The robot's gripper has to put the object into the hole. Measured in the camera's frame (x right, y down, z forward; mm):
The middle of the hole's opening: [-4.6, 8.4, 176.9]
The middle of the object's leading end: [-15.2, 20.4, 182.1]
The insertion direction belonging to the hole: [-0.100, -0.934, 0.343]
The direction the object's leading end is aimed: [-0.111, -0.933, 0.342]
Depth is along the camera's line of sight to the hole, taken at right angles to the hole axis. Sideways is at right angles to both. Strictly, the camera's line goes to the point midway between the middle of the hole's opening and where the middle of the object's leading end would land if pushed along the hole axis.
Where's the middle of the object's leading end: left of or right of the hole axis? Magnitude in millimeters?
Left, 11.2 mm

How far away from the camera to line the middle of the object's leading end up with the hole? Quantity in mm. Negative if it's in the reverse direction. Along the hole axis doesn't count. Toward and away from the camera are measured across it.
-9.3

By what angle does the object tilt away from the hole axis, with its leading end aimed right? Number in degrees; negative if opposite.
-1

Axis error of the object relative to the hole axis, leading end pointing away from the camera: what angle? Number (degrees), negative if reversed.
0
